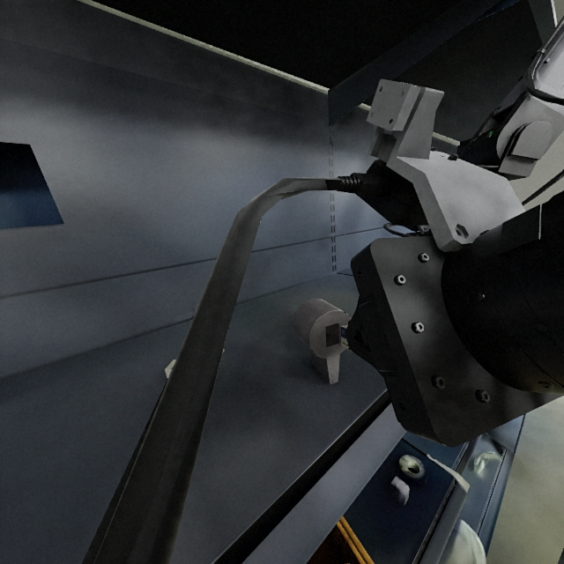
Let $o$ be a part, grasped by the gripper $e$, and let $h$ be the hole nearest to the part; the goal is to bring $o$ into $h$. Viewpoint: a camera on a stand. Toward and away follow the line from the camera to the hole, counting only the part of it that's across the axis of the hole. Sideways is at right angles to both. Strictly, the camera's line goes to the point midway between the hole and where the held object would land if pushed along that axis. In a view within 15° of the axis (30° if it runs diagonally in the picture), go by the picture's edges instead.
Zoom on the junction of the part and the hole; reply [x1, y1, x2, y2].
[290, 290, 390, 390]
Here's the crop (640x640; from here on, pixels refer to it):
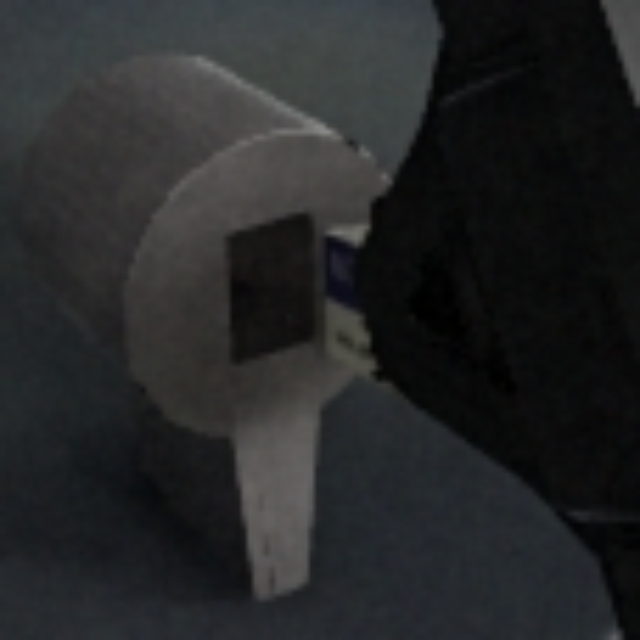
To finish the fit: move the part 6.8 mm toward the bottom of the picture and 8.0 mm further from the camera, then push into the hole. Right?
No. That move goes the wrong way. Swing the part's tail end 6° toward the bottom of the picture and 7° further from the camera, pivoting on its leading end. Roll it 6° anticlockwise, as seen from its tail end. Shift the part 6.8 mm toward the bottom of the picture and 8.0 mm nearer to the camera. Then push it straight in.
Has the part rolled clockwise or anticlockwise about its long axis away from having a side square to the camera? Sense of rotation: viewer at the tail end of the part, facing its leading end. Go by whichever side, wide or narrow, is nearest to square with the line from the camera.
anticlockwise
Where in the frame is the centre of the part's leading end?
[358, 287]
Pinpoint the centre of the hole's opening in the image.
[272, 288]
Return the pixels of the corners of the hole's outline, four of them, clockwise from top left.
[226, 233], [312, 209], [316, 339], [232, 366]
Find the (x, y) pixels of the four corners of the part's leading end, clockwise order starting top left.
[321, 229], [390, 218], [394, 344], [325, 357]
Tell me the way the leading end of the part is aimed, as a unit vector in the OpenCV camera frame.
[-0.32, -0.06, 0.95]
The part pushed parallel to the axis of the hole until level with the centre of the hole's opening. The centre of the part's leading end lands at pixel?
[338, 273]
